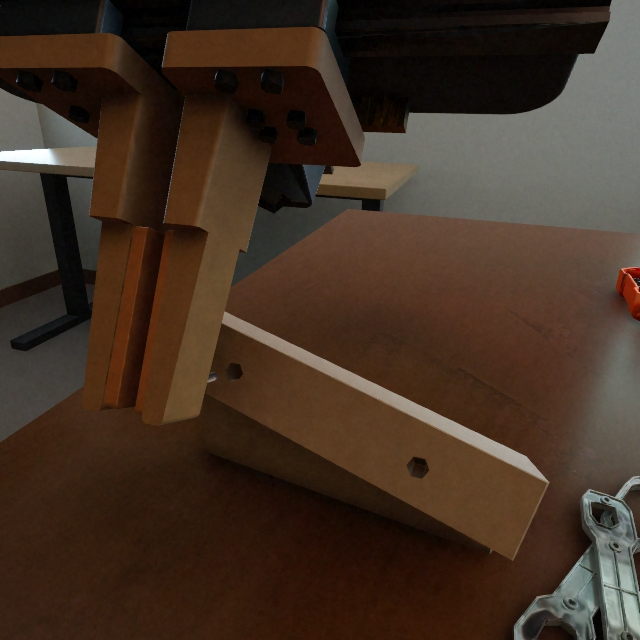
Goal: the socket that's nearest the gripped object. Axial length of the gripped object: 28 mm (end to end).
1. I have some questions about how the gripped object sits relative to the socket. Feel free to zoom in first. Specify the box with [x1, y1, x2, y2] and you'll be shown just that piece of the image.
[190, 340, 290, 440]
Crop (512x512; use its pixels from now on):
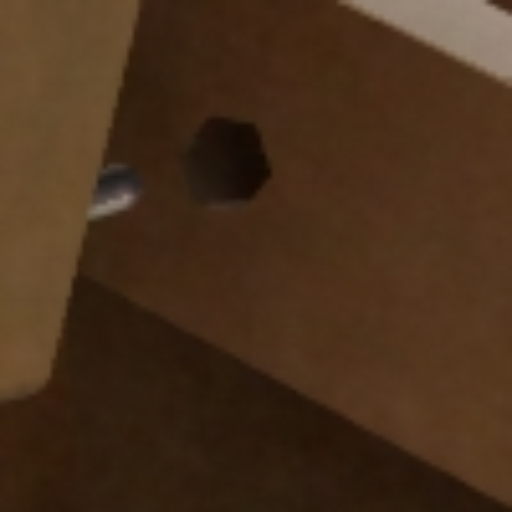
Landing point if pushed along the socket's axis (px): (256, 179)
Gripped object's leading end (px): (126, 185)
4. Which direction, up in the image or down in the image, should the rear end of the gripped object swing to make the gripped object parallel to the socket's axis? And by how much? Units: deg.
Unclear from this view: probably between 22° up and 7° down. I'd look again from closer, or from another side.
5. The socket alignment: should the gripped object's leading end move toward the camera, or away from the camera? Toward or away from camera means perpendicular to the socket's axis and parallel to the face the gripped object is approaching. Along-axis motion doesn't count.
Away
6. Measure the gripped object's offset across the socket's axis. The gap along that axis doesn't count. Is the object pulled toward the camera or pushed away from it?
pulled
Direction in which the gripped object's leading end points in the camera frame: [0.30, -0.05, 0.95]
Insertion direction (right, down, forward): [0.26, 0.09, 0.96]
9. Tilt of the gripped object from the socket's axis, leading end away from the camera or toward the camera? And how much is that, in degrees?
Hard to tell from this view: probably between 15° toward and 16° away. I'd look again from closer, or from another side.
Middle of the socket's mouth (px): (225, 164)
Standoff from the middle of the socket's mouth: 15 mm
